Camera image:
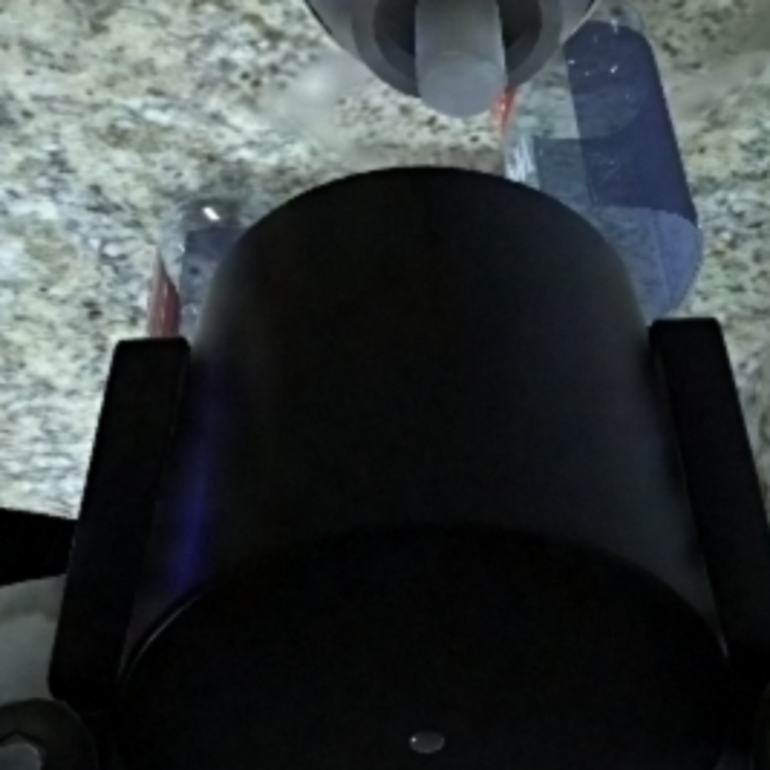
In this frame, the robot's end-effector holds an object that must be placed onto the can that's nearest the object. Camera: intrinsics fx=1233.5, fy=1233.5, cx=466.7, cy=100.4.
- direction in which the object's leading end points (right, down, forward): [-0.04, -0.50, 0.86]
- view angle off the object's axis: 41.5°
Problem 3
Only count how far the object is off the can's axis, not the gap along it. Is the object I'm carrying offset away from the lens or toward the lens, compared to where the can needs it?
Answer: It's offset away from the lens.
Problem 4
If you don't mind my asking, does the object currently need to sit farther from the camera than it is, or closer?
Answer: closer
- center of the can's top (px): [462, 89]
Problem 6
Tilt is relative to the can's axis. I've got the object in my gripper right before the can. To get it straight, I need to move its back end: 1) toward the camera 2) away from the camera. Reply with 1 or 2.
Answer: 2
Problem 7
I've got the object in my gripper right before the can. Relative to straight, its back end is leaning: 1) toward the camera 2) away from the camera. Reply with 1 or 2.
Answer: 1
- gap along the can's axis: 36 mm
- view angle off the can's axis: 41.1°
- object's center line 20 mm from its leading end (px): [423, 483]
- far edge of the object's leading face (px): [432, 506]
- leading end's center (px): [422, 350]
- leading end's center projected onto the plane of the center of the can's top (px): [415, 135]
